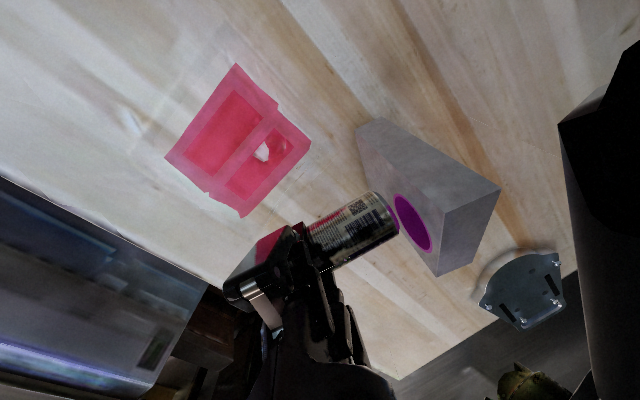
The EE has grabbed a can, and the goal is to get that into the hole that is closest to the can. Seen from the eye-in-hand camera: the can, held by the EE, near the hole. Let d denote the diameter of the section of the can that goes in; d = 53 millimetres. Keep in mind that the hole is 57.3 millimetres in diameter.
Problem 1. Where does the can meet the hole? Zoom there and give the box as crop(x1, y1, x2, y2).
crop(220, 90, 460, 330)
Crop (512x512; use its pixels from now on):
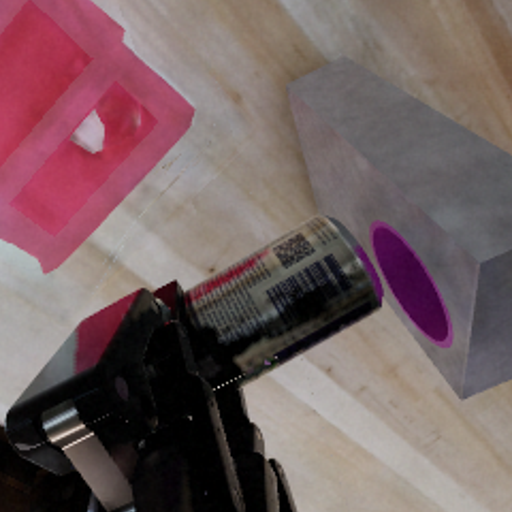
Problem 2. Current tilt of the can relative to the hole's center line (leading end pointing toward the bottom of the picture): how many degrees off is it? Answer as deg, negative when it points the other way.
-5
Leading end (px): (355, 256)
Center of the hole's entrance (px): (406, 282)
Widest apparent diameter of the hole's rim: 131 px
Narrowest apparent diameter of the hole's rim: 38 px
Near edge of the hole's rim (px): (428, 276)
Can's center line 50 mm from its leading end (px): (264, 308)
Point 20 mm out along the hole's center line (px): (366, 300)
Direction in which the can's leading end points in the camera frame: [0.86, -0.50, -0.05]
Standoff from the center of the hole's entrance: 1.51 cm
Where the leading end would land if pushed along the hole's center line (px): (384, 243)
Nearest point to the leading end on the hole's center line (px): (376, 296)
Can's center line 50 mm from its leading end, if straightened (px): (259, 300)
